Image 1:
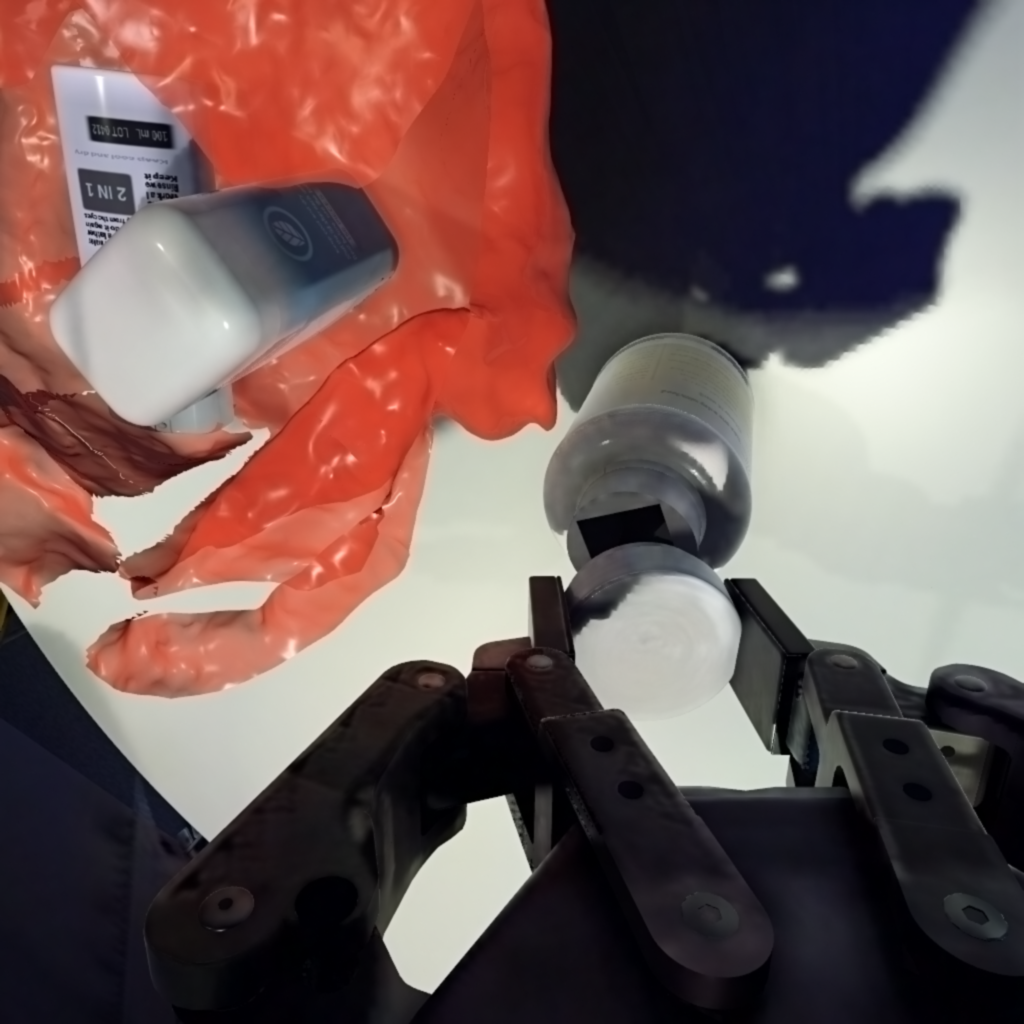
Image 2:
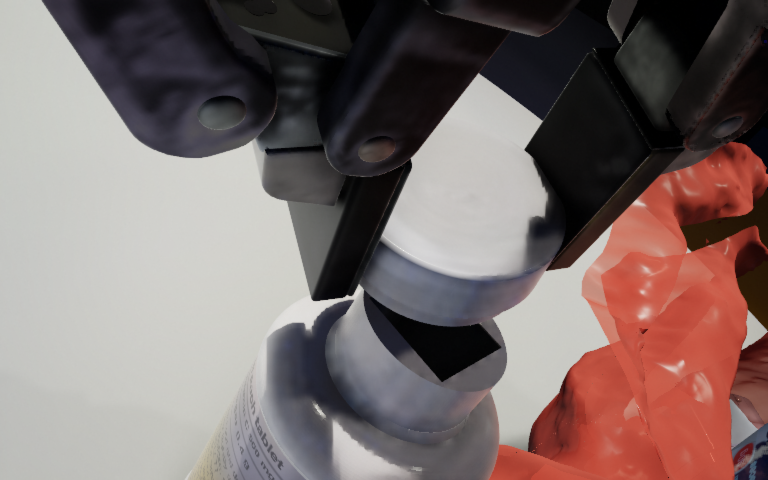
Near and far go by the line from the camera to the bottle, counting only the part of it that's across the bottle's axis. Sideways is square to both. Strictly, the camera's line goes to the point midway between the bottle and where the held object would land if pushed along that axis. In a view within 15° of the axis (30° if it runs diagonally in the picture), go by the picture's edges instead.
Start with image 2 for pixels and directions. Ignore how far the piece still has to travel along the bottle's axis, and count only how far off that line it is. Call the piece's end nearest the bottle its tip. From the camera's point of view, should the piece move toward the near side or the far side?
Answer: Toward the near side.
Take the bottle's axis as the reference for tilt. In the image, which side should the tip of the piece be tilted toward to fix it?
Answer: Left
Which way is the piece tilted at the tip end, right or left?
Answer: Right
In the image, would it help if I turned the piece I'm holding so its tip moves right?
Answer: No
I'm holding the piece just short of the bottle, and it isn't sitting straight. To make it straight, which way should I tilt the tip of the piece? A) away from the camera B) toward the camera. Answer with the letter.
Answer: B
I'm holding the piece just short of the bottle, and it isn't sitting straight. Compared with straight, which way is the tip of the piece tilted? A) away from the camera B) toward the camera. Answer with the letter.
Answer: A
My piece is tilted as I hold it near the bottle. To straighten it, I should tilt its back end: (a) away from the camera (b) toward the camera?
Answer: a
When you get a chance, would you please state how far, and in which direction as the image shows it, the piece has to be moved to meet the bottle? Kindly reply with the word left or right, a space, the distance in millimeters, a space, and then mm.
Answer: right 9.3 mm
